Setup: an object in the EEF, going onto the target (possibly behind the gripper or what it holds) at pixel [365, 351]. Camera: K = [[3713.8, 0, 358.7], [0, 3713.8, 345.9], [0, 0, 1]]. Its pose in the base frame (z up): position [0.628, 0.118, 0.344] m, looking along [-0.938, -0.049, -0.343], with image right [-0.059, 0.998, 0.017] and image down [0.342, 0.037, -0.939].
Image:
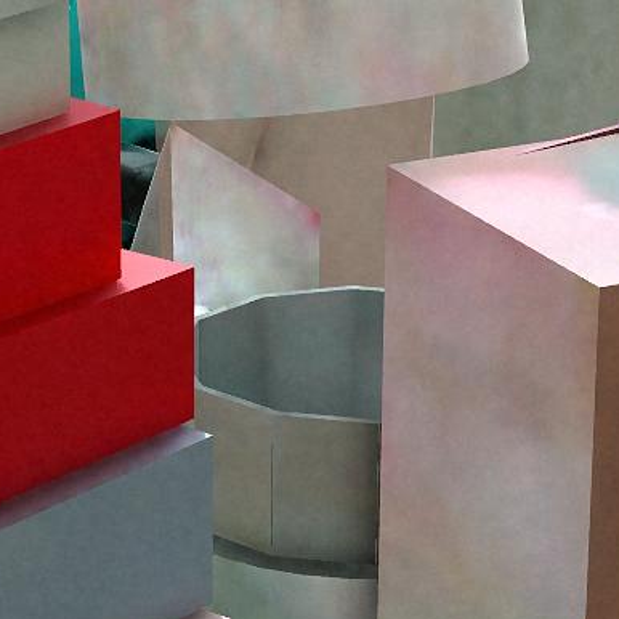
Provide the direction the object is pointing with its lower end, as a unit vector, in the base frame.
[0.13, 0.12, -0.98]

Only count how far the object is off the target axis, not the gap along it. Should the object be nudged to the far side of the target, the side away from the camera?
No

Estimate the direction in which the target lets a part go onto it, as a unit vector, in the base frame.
[0.00, 0.00, -1.00]

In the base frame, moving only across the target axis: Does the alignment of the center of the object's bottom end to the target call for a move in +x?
Yes

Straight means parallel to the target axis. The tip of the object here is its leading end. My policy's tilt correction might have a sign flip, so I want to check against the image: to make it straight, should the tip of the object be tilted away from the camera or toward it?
The tip should be tilted away from the camera.

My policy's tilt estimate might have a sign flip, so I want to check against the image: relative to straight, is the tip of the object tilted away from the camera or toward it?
The tip is tilted toward the camera.

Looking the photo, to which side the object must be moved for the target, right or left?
Right

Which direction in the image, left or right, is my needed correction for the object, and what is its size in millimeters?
Right, 8.6 mm

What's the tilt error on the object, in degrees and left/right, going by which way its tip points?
7° right

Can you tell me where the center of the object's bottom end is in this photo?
[307, 80]

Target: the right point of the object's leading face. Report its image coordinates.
[528, 58]

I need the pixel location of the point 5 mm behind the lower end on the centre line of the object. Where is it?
[303, 44]

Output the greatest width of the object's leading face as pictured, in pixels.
443 px

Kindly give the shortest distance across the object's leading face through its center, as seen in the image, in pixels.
63 px

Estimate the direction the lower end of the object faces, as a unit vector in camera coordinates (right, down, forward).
[0.10, 0.97, 0.21]

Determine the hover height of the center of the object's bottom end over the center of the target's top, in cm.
3.48 cm

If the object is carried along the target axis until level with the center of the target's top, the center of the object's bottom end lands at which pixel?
[304, 316]
